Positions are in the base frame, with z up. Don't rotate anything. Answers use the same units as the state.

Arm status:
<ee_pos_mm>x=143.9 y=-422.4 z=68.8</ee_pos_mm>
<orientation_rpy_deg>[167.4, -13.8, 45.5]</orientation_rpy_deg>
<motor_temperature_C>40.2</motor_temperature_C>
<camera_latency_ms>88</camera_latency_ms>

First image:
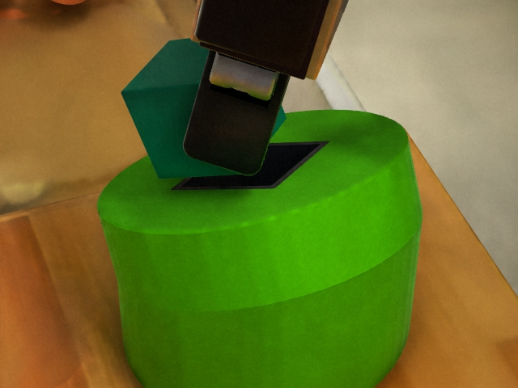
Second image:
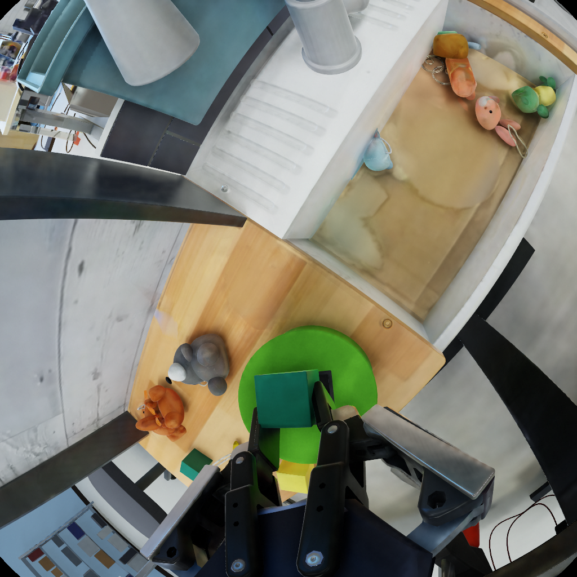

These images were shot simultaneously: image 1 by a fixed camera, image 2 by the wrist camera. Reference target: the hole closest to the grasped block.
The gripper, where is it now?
x=143.9 y=-422.4 z=68.8
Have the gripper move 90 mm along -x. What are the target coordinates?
x=53.9 y=-422.4 z=68.8
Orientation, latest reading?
[167.4, -13.8, 45.5]
